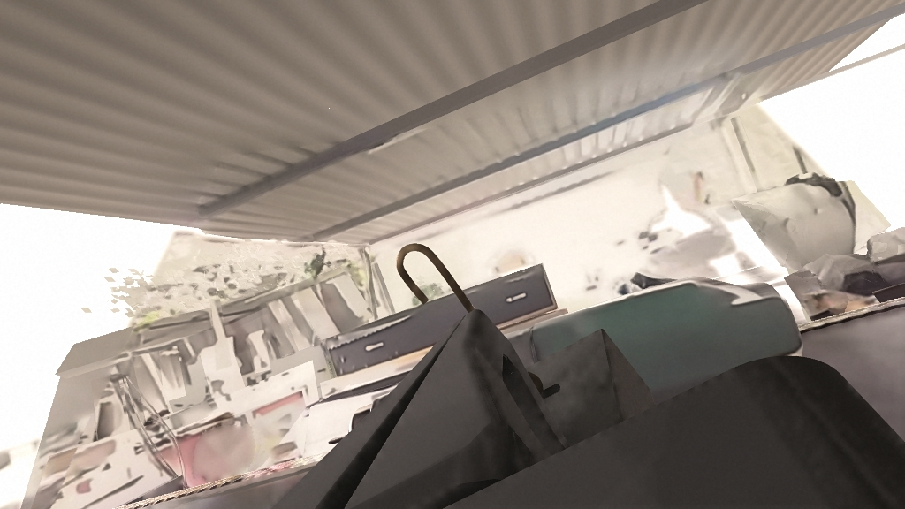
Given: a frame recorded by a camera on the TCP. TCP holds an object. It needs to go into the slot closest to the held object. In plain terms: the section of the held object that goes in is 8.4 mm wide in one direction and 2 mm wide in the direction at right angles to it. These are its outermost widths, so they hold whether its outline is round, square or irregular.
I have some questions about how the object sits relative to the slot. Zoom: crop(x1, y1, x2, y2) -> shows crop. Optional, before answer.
crop(490, 360, 590, 460)
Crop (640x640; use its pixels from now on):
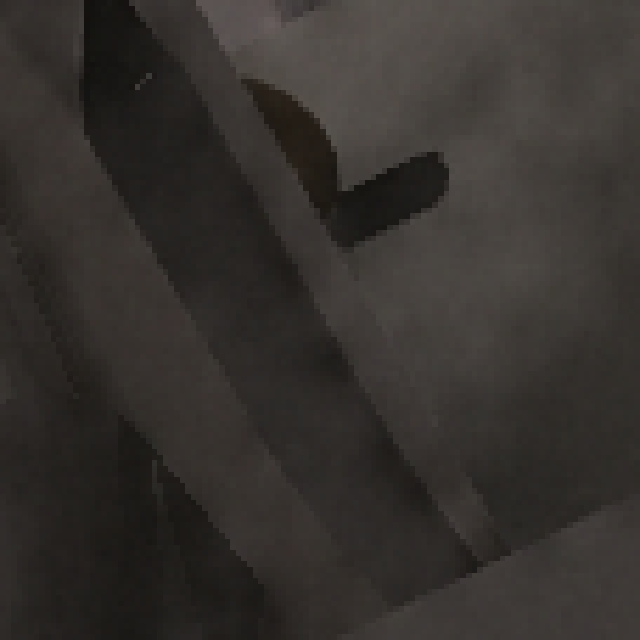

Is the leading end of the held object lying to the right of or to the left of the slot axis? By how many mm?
2 mm left

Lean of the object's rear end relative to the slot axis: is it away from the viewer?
yes

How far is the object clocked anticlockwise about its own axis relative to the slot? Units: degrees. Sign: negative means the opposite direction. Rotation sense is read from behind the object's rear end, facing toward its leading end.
-7

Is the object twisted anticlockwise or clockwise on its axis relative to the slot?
clockwise
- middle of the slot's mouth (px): (344, 220)
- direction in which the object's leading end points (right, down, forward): [0.61, 0.79, 0.08]
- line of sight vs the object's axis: 67°

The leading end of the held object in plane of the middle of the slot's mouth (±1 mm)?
yes
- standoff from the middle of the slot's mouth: 0 mm
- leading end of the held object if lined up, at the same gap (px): (338, 213)
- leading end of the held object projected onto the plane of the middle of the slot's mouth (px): (304, 255)
